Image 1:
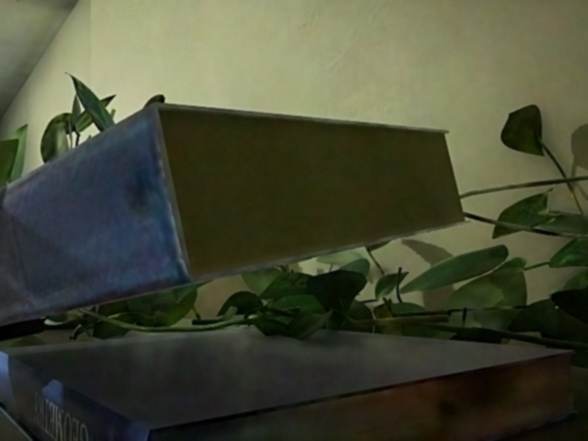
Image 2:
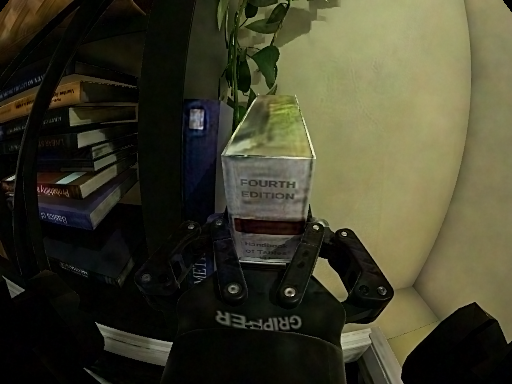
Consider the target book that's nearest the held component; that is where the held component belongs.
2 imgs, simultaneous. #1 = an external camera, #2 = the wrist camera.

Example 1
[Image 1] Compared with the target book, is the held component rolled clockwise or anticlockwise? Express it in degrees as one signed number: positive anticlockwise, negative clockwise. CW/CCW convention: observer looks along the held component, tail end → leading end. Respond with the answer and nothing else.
15.5

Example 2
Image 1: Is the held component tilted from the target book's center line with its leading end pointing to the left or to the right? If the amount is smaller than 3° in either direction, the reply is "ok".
right

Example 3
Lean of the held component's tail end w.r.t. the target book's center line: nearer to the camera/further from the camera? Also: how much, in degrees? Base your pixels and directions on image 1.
nearer, 0.1°

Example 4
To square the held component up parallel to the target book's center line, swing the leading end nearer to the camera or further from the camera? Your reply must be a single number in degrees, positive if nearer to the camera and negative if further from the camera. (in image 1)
0.1
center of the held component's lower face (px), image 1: (191, 284)
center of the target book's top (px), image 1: (245, 350)
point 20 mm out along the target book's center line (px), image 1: (244, 311)
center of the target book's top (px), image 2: (223, 205)
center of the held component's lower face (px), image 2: (251, 206)
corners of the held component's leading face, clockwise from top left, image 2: (258, 93), (259, 221), (244, 321), (220, 152)
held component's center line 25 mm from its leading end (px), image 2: (271, 207)
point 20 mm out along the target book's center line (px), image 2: (238, 206)
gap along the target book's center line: 35.6 mm
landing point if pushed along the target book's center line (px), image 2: (221, 204)
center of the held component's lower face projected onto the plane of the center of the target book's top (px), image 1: (192, 352)
